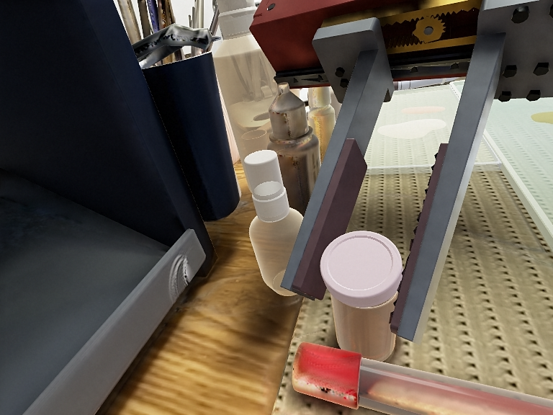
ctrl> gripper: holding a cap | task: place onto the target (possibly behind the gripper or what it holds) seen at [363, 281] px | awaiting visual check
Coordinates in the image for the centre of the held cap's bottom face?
[361, 271]
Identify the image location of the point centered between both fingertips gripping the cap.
[348, 311]
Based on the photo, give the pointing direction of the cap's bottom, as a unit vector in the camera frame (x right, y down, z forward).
[0.33, 0.67, 0.67]
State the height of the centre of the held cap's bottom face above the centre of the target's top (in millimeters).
4.4 mm
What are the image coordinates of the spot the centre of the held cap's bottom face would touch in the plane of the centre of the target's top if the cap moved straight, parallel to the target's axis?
[361, 281]
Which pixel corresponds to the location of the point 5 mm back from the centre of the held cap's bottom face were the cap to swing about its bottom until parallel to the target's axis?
[360, 259]
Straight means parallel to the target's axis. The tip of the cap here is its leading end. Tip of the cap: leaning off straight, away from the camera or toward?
Away
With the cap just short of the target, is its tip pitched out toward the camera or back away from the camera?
Back away from the camera
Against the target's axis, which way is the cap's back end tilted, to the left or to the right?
left
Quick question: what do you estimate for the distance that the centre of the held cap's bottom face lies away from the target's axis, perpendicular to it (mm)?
0.4 mm
